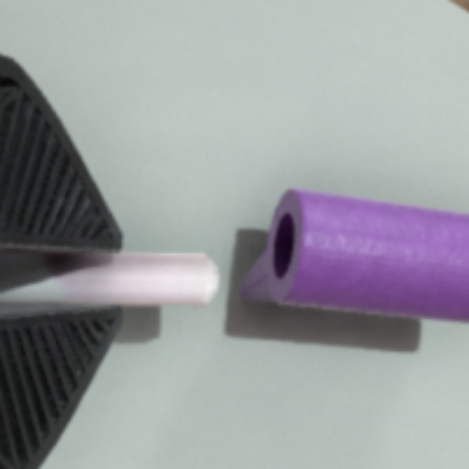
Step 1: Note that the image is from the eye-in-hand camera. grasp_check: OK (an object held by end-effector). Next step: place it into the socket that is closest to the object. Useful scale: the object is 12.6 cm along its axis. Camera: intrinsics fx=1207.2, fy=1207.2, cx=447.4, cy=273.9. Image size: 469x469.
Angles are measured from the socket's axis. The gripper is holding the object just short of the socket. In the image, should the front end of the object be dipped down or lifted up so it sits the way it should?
down
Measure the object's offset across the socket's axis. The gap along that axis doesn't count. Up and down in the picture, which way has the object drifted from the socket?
Down
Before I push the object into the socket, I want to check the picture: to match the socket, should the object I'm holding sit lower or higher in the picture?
higher
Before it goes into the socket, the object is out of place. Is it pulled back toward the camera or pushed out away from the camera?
Pulled back
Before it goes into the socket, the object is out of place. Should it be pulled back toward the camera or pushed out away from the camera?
Pushed out
